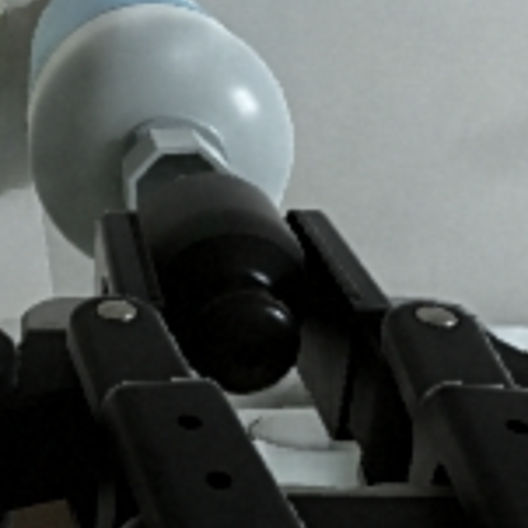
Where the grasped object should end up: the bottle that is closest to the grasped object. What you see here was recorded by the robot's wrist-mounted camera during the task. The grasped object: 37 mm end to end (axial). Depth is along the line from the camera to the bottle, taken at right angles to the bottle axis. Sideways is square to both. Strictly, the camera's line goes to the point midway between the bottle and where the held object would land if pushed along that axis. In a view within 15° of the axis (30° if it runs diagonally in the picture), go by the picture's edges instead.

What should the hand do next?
Tilt the grasped object's rear end 5 degrees toward the viewer, pivoting on its leading end. Move the grasped object 1.6 mm away from the viewer. Then guide it straight on.
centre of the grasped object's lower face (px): (203, 244)
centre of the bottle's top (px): (180, 196)
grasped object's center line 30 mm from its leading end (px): (238, 331)
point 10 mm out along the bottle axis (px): (187, 211)
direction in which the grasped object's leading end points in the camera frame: [-0.02, -0.39, 0.92]
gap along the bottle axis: 33.4 mm
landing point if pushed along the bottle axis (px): (178, 189)
